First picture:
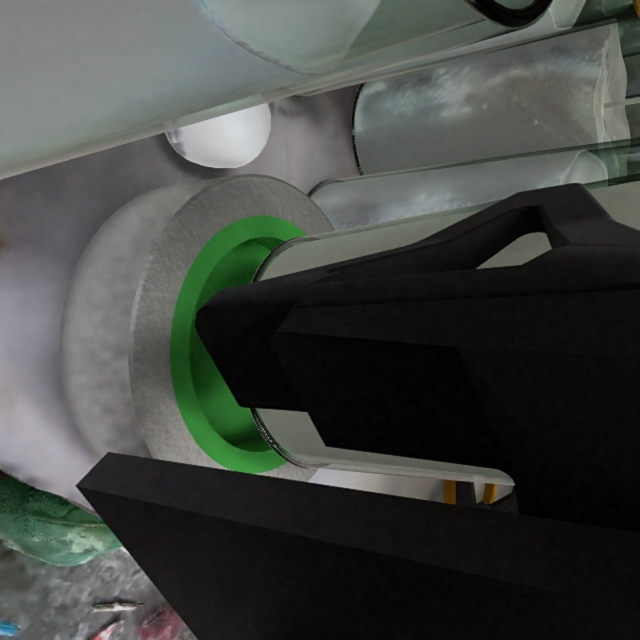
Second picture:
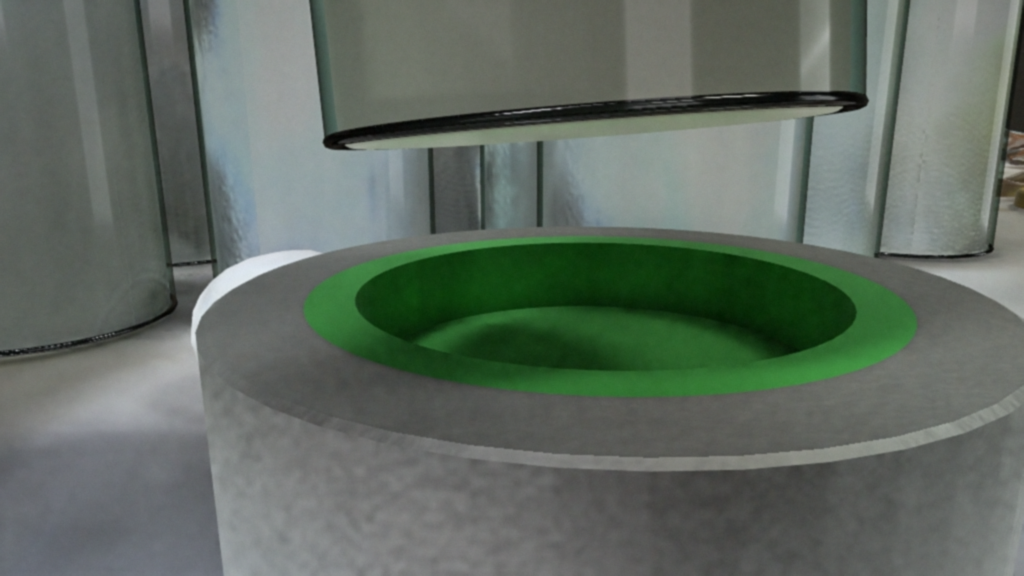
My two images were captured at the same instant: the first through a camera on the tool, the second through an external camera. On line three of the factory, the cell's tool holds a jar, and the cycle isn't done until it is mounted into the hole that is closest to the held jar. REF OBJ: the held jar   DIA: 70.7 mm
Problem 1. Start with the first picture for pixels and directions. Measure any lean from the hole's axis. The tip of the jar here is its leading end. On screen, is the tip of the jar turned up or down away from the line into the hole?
down
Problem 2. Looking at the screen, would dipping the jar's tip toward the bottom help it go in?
No
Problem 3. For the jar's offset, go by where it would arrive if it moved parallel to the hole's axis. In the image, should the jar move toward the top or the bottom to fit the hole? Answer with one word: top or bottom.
top
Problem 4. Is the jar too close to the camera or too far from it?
Too close
